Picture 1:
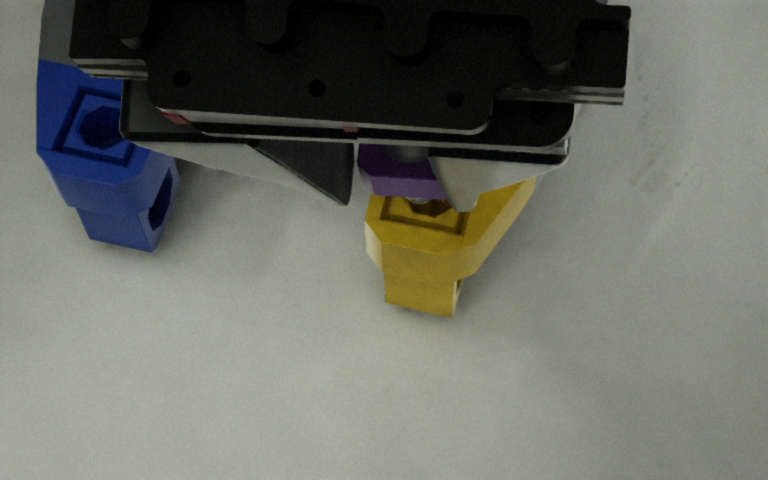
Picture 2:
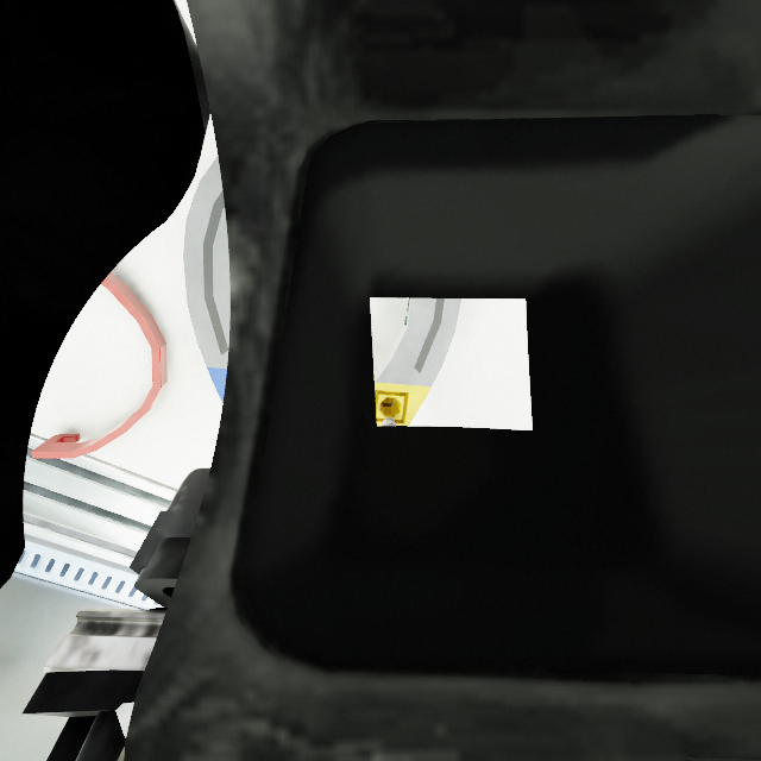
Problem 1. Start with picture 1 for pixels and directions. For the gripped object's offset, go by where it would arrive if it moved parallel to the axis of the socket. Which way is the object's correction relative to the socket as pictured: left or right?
Right
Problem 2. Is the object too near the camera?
Yes
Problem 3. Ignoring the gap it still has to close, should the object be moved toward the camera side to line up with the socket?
No
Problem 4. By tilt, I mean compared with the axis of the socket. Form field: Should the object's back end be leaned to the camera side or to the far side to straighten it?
The back end should be leaned 8° to the far side.
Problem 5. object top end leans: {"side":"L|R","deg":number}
{"side":"L","deg":3}
